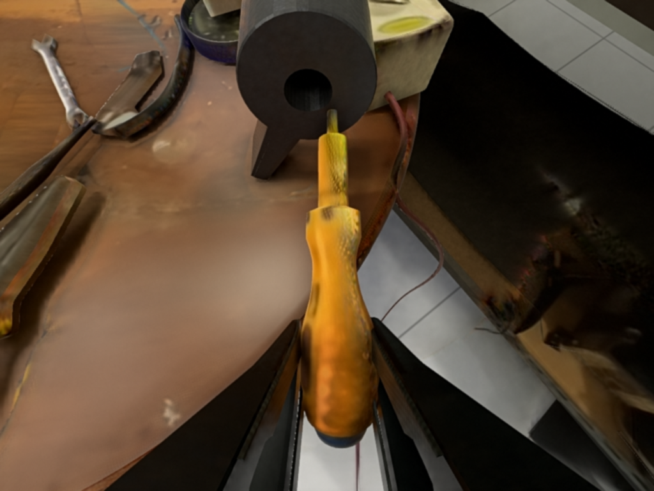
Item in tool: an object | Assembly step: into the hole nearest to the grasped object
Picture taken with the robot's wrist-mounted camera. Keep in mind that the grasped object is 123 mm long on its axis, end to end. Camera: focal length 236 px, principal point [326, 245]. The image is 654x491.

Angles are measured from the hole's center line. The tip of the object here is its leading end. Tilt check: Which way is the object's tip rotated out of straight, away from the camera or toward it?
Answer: The tip is rotated 14° toward the camera.

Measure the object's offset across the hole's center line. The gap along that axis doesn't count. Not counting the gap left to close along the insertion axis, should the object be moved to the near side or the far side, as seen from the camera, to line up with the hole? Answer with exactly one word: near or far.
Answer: near

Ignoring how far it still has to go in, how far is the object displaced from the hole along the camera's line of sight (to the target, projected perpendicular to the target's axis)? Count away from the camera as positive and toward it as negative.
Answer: +8.3 mm

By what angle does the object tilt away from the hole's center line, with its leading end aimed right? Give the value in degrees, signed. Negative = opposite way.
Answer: 1

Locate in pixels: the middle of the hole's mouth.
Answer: [308, 92]

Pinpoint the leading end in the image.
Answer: [332, 112]

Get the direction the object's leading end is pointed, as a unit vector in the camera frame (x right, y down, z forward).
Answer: [-0.02, -1.00, 0.03]

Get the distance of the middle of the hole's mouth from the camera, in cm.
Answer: 10.2 cm

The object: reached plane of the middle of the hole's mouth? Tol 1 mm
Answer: yes

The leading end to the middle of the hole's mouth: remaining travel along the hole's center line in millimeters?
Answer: 0.7 mm

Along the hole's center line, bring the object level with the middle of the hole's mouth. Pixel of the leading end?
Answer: [332, 110]

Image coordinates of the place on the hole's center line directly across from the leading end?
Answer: [308, 94]
